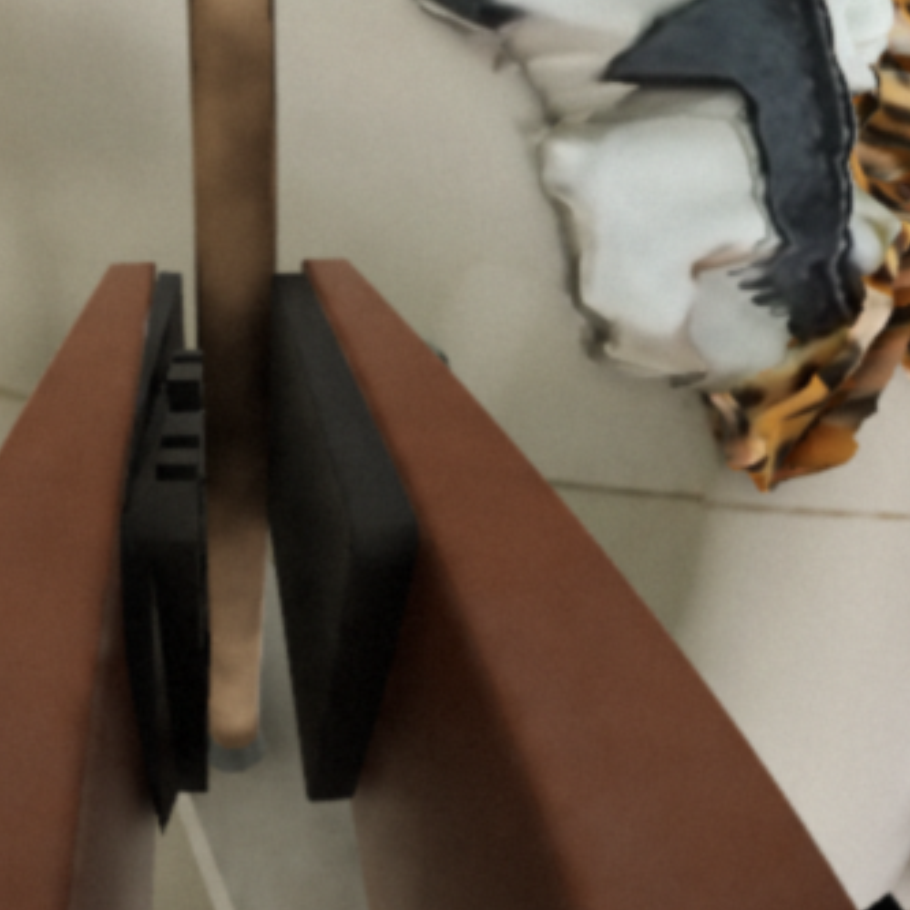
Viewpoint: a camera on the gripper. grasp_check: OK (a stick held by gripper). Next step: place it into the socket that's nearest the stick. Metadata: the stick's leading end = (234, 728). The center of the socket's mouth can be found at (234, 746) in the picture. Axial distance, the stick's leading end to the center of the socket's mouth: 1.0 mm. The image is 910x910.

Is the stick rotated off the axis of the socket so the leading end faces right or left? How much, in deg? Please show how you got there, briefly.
Leading end at (234, 728)
50 mm back along its center line: (233, 432)
If it were straight, that would be at (226, 438)
The difference has a component of 7.7 px right
At about 10.1 px/mm, that's 7.7 / 10.1 = 0.8 mm
Its tail end leans asin(0.8 / 50) = 1° that way, so its leading end points left
Final answer: Left, 1°

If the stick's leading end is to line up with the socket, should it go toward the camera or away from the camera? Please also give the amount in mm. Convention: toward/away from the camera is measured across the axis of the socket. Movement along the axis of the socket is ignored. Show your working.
Leading end at (234, 728), socket at (234, 746)
Gap along the axis ≈ 1.0 mm
Pushed straight in, it lands at (234, 732)
Its miss has a component of 14.3 px away from the camera
Scale that way ≈ 5.57 px/mm
Offset = 14.3 / 5.57 = 2.6 mm
Final answer: Toward, 2.6 mm

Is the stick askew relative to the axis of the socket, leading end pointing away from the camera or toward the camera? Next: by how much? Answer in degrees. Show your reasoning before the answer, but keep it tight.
Leading end at (234, 728)
50 mm back along its center line: (233, 432)
If it were straight, that would be at (226, 438)
The difference has a component of 6.0 px away from the camera
At about 5.28 px/mm, that's 6.0 / 5.28 = 1.1 mm
Its tail end leans asin(1.1 / 50) = 1° that way, so its leading end points toward the camera
Final answer: Toward, 1°
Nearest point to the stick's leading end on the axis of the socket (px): (234, 743)
